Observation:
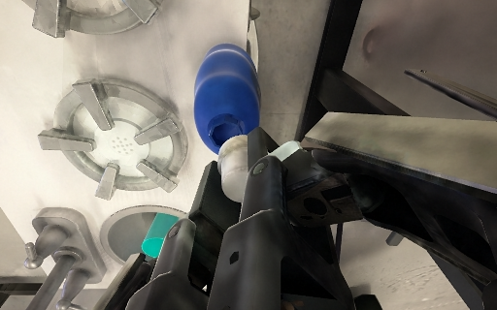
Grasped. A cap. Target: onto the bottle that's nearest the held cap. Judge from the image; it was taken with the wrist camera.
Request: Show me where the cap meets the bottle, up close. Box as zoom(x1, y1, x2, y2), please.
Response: zoom(180, 90, 320, 230)
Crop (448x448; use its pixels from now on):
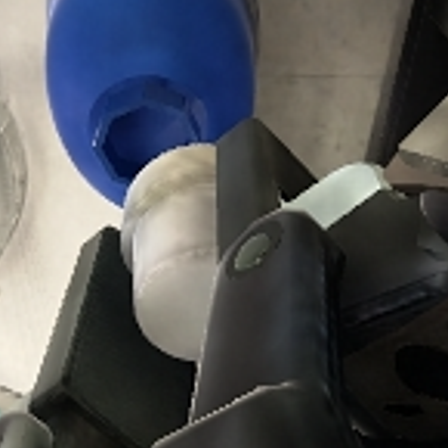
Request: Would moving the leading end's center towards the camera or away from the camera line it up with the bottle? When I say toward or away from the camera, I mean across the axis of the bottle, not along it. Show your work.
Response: Leading end at [203, 213], bottle at [147, 147]
Gap along the axis ≈ 24.8 mm
Pushed straight on, it lands at [200, 136]
Its miss has a component of 11.3 px towards the camera
Scale that way ≈ 4.84 px/mm
Offset = 11.3 / 4.84 = 2.3 mm
So: Away
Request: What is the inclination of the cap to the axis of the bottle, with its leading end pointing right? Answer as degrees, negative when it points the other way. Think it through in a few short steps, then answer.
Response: Leading end at [203, 213]
20 mm back along its center line: [207, 295]
If it were straight, that would be at [207, 297]
The difference has a component of 0.6 px left
At about 7.44 px/mm, that's 0.6 / 7.44 = 0.1 mm
Its back end leans asin(0.1 / 20) = 0° that way
So: 0
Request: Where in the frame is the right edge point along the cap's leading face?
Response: [282, 214]
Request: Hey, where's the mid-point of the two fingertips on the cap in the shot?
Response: [209, 228]
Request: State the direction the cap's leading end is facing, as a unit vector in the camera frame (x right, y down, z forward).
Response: [-0.04, -0.54, 0.84]
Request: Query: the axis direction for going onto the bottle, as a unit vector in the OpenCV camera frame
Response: [-0.04, -0.55, 0.83]
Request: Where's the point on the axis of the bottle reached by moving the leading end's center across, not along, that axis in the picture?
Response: [141, 225]
